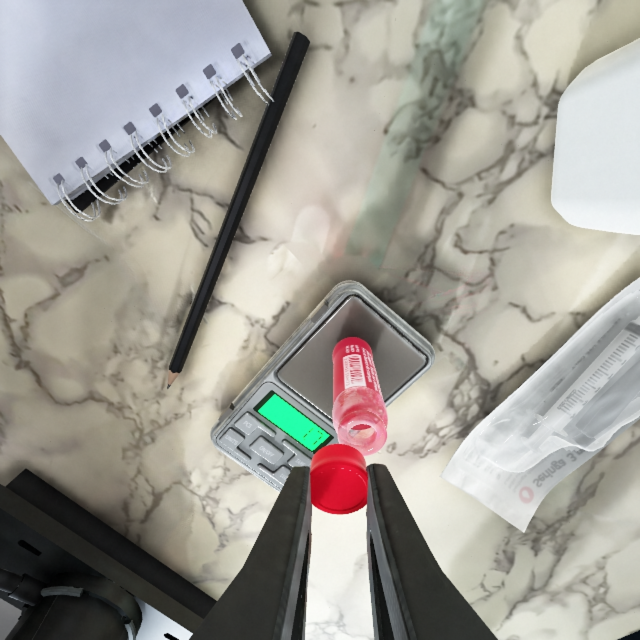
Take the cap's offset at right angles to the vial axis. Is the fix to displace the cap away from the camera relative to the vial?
No
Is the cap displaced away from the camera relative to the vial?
Yes
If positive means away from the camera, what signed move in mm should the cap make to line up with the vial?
-1 mm
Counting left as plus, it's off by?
8 mm
